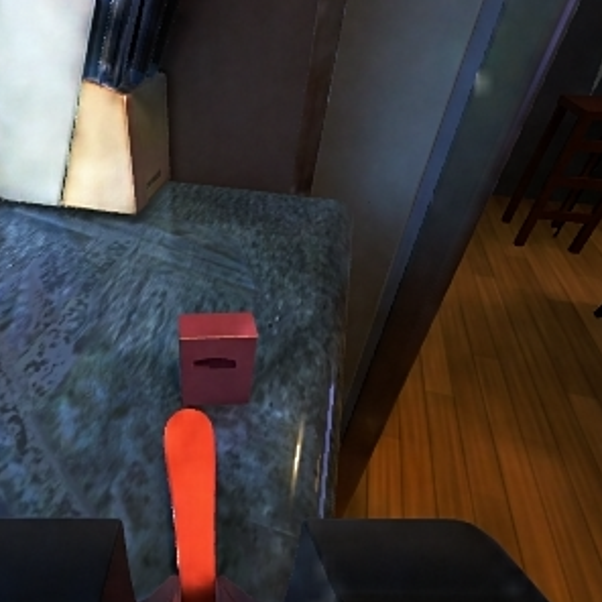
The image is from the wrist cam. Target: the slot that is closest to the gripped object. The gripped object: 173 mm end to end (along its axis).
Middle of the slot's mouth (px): (214, 363)
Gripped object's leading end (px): (188, 411)
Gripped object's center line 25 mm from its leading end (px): (191, 460)
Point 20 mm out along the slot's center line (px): (218, 393)
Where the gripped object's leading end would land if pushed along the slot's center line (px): (185, 370)

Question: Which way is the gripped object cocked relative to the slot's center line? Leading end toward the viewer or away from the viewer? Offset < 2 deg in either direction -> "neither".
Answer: neither

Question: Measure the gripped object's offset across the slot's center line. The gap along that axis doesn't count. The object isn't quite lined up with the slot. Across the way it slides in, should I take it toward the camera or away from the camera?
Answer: toward
